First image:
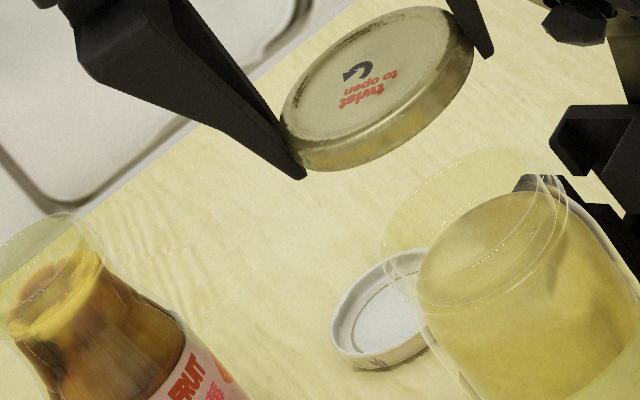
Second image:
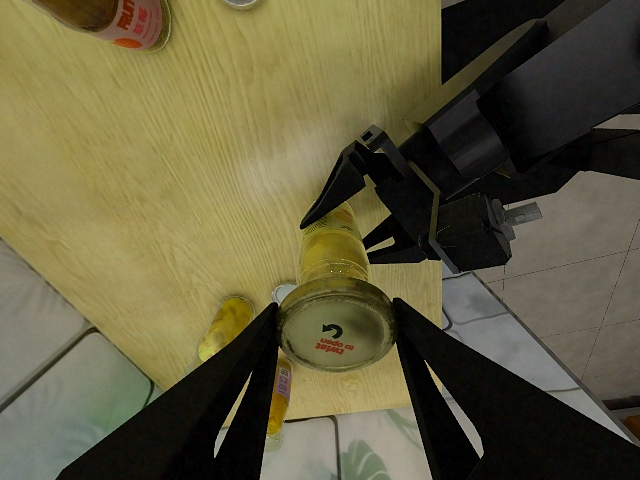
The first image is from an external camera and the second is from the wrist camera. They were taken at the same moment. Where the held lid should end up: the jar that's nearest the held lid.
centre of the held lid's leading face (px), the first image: (381, 97)
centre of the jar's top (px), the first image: (459, 212)
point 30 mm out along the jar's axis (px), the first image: (400, 131)
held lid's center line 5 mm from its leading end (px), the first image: (372, 83)
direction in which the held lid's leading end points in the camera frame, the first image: [0.53, 0.69, 0.49]
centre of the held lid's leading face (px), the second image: (335, 322)
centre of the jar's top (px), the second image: (334, 302)
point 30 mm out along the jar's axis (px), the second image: (337, 344)
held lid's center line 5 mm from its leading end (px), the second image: (336, 331)
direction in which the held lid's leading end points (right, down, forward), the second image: [0.01, -0.48, 0.88]
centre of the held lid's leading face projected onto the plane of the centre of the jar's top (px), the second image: (333, 280)
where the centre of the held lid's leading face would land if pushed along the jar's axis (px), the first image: (442, 181)

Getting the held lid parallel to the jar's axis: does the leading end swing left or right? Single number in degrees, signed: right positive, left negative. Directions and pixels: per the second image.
0

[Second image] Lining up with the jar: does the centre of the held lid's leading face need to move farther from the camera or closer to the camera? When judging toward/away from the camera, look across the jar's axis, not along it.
farther

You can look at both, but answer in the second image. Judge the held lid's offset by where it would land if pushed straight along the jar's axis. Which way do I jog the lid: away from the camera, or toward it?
away

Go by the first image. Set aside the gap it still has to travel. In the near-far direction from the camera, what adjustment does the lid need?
Move it nearer the camera.

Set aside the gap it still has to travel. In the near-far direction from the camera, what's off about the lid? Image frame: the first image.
It's too far from the camera.
